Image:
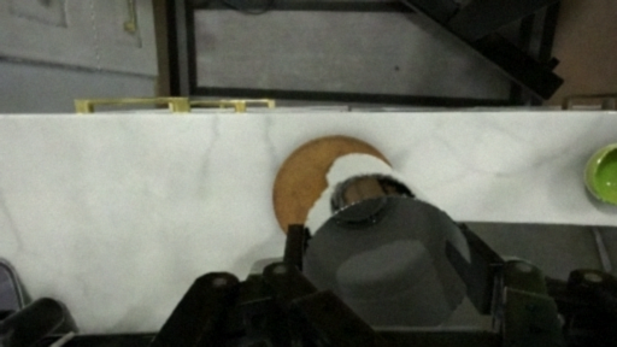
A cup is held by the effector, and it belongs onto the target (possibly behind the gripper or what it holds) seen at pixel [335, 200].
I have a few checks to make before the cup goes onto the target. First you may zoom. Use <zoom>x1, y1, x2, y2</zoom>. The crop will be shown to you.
<zoom>160, 20, 450, 310</zoom>
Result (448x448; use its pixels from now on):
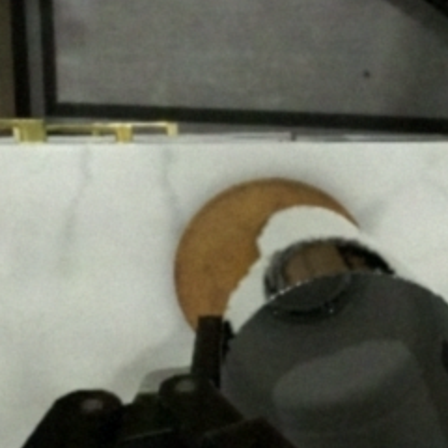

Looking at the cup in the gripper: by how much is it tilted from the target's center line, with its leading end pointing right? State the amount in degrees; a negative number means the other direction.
-7

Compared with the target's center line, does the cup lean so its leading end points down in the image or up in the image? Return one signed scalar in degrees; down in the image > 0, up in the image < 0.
-6

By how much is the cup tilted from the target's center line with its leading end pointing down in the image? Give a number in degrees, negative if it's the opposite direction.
-6

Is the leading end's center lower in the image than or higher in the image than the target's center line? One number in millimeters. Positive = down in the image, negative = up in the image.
-16.3

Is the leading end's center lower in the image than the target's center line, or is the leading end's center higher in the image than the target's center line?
Higher

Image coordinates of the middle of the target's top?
(271, 279)

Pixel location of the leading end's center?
(300, 265)

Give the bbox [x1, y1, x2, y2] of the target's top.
[173, 179, 372, 371]

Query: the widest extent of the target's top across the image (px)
200 px

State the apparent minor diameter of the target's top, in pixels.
191 px

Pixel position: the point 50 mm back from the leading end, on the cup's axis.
(319, 315)

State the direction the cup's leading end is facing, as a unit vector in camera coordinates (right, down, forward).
[0.00, -0.29, 0.96]

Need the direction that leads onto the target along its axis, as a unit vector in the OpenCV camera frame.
[0.12, -0.19, 0.97]

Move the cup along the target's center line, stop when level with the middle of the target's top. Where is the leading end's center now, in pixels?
(300, 248)
